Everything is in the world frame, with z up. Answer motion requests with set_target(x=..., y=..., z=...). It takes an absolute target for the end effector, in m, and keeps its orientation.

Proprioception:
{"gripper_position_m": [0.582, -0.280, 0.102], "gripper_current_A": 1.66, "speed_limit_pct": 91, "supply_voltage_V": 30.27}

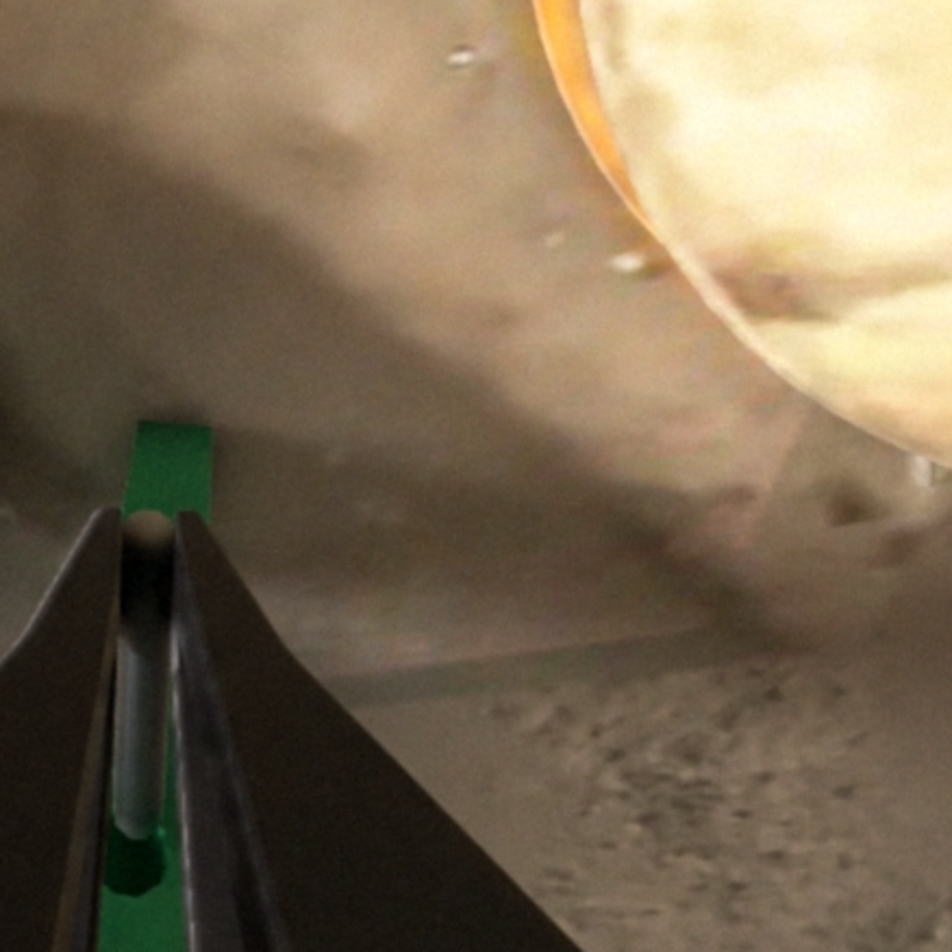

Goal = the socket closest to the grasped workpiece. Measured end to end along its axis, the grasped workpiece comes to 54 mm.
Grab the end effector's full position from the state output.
[0.582, -0.280, 0.102]
